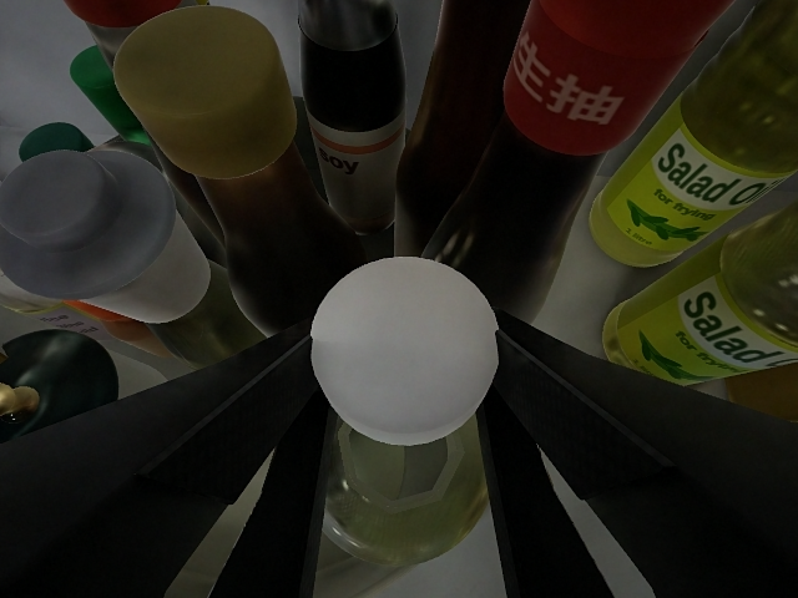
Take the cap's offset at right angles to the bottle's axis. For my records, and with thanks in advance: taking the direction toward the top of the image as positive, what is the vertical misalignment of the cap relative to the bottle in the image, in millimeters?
+14 mm
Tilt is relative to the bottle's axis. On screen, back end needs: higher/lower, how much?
Lower, 10°
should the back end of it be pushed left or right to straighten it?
right
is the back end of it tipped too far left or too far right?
left
